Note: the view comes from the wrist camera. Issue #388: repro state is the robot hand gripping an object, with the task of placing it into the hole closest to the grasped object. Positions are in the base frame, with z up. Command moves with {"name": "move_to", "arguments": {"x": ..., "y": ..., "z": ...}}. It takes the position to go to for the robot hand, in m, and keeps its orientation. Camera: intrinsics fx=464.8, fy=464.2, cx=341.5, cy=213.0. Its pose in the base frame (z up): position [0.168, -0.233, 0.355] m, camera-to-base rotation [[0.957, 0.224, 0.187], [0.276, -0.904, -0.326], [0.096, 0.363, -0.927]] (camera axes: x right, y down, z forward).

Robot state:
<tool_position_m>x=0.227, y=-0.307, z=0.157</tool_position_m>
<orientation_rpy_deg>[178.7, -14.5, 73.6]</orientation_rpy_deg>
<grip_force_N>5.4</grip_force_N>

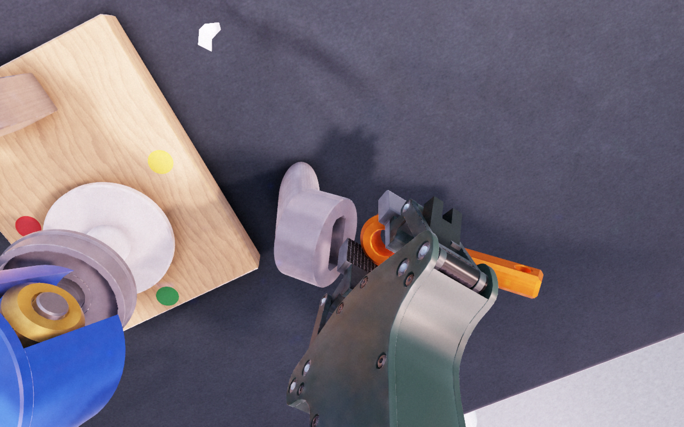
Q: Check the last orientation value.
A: [178.7, -14.5, 73.6]

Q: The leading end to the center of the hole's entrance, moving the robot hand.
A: {"name": "move_to", "arguments": {"x": 0.216, "y": -0.315, "z": 0.158}}

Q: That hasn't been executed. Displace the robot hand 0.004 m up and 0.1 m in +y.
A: {"name": "move_to", "arguments": {"x": 0.227, "y": -0.207, "z": 0.161}}
